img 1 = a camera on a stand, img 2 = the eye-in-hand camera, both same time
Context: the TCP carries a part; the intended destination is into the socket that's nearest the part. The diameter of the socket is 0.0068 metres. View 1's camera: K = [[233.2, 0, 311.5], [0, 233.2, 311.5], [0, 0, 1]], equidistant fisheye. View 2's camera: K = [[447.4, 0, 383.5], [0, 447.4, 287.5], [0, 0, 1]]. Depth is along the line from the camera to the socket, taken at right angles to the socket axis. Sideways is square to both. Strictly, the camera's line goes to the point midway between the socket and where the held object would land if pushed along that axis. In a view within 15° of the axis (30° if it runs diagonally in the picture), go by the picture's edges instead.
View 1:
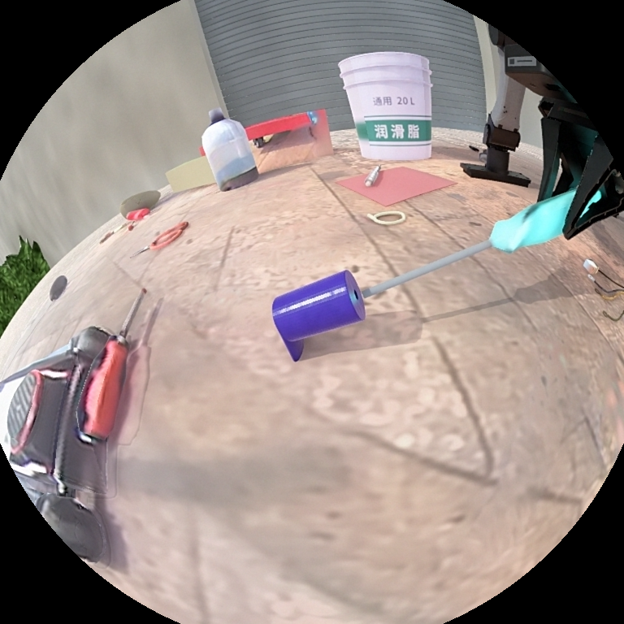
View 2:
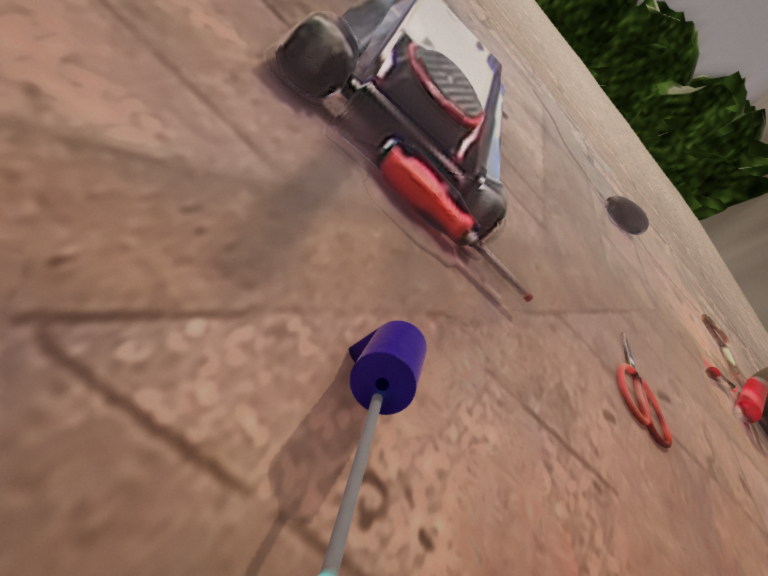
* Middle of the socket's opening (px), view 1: (356, 294)
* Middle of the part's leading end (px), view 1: (362, 295)
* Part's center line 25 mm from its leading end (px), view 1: (398, 280)
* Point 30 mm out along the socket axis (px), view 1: (402, 279)
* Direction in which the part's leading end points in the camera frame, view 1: [-0.88, 0.36, 0.33]
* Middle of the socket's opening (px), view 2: (382, 384)
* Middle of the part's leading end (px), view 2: (377, 398)
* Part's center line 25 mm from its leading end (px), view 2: (368, 429)
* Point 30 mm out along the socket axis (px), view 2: (368, 414)
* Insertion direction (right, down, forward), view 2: [0.19, -0.22, 0.96]
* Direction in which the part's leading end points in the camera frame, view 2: [0.14, -0.31, 0.94]
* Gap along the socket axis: 3 mm
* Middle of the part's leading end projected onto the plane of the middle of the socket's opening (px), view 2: (378, 395)
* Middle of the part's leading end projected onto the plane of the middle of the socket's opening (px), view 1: (358, 296)

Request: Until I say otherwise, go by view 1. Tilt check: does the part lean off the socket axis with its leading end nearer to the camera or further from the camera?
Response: Nearer

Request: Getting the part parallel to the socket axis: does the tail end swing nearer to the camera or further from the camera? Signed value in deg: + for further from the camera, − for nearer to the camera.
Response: -5

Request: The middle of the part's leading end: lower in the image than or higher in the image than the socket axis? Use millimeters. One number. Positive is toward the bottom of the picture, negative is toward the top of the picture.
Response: +2

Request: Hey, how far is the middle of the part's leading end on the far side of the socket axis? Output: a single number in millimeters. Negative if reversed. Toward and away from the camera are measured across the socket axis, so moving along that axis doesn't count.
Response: +6

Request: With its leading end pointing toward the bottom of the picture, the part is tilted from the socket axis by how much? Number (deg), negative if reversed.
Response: +3

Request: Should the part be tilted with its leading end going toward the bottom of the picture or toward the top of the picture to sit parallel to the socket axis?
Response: Up

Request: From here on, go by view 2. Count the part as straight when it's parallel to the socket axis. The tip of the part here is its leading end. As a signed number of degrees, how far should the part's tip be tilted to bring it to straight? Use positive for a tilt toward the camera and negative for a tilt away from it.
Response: -4°

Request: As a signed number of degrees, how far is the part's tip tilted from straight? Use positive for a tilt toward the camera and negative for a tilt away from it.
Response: +4°
